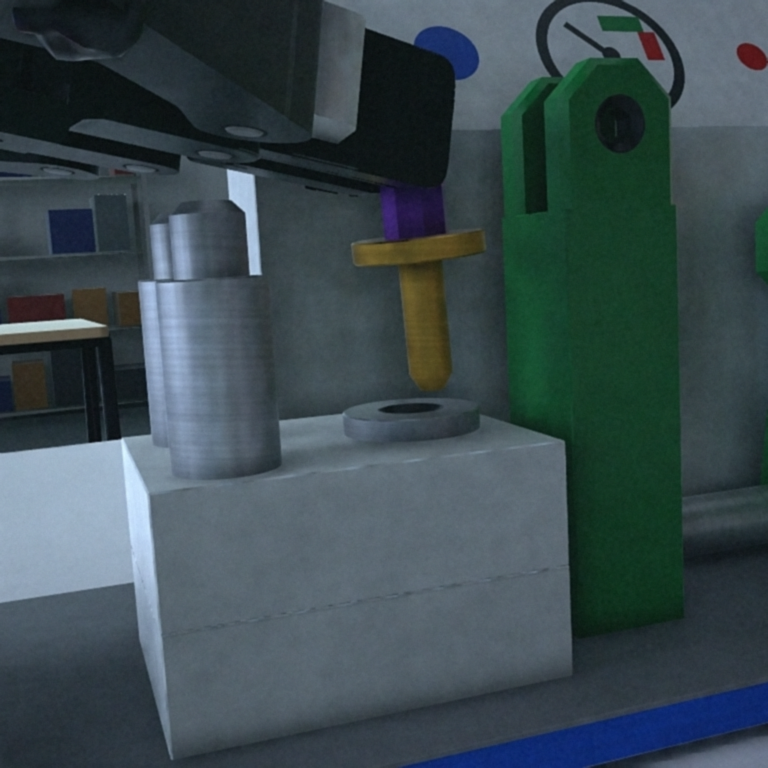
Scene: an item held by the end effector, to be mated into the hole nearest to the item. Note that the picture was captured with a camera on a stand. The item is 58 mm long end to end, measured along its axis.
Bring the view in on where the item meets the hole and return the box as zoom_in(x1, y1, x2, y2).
zoom_in(320, 200, 590, 470)
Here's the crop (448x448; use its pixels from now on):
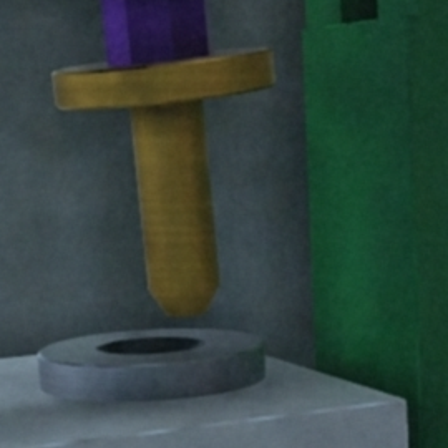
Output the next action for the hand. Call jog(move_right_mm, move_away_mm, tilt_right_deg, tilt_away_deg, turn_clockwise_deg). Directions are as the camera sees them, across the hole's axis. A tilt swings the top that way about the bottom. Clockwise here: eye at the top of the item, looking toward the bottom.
jog(-4.3, 5.0, 3, 3, 0)
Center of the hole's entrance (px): (150, 345)
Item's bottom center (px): (186, 312)
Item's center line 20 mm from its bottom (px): (169, 133)
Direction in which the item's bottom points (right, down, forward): [0.11, 0.98, 0.18]
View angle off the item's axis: 79 degrees
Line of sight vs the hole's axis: 81 degrees
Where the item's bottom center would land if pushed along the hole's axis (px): (188, 350)
